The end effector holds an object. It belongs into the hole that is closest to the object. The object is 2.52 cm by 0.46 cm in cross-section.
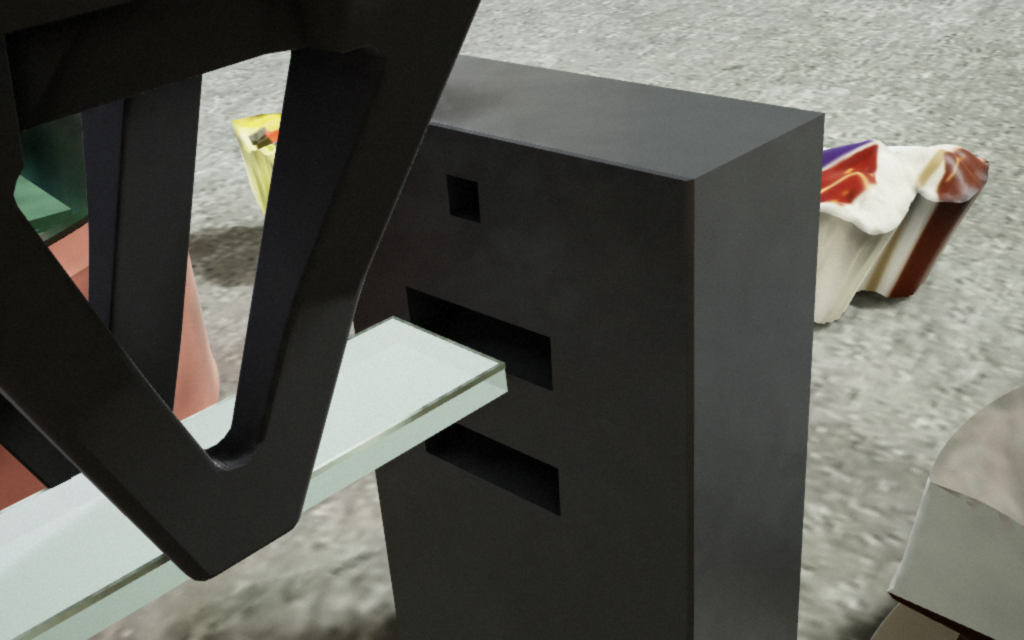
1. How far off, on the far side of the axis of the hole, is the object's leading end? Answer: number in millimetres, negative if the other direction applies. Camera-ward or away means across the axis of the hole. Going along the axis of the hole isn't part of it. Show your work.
Leading end at (448, 351), hole at (476, 336)
Gap along the axis ≈ 1.6 mm
Pushed straight in, it lands at (456, 347)
Its miss has a component of 23.2 px to the far side
Scale that way ≈ 4.1 px/mm
Offset = 23.2 / 4.1 = 5.7 mm
Answer: 5.7

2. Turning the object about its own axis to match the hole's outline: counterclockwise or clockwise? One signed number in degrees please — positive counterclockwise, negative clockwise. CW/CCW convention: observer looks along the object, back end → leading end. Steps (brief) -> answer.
Across its leading end, its midline runs from (446, 337) to (450, 365)
Matched to the hole, that would run from (446, 338) to (450, 365)
So it's rolled about 1° counterclockwise
Answer: -1

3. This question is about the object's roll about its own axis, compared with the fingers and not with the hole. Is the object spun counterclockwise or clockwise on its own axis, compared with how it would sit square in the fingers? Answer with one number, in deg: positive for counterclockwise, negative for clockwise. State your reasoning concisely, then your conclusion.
Across its leading end, its midline runs from (446, 337) to (450, 365)
Square in the fingers, that would run from (446, 338) to (450, 365)
So it's rolled about 2° counterclockwise
Answer: 2

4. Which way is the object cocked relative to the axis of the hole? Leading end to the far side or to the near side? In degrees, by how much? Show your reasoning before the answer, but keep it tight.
If it were straight, the object would be seen about 54° from end-on
It's seen about 58° from end-on
Its back end leans 58 - 54 = 4° to the far side, so its leading end points to the near side
Answer: 4° to the near side

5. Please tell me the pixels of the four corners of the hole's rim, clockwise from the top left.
(405, 286), (550, 337), (553, 391), (411, 335)

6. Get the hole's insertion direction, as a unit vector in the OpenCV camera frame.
[0.68, -0.37, 0.63]

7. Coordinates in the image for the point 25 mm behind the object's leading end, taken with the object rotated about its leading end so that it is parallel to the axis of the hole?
(315, 424)
